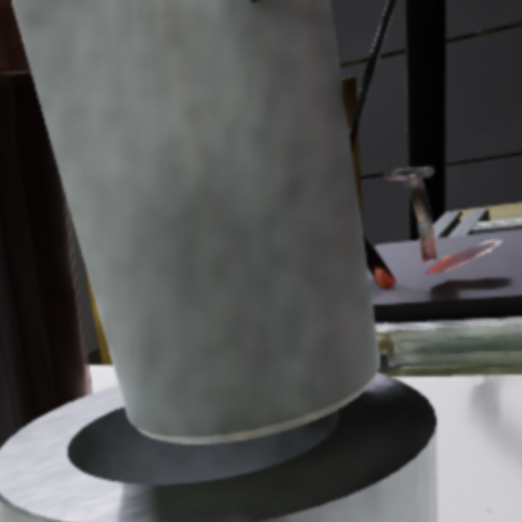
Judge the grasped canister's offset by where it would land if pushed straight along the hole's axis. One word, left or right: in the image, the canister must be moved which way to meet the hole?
left
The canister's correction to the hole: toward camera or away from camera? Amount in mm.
Toward camera, 2.0 mm.
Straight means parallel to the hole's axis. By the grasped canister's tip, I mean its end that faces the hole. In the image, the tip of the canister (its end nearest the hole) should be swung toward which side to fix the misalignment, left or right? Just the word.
left
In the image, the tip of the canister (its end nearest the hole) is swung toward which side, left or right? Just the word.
right
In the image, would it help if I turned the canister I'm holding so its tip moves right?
No
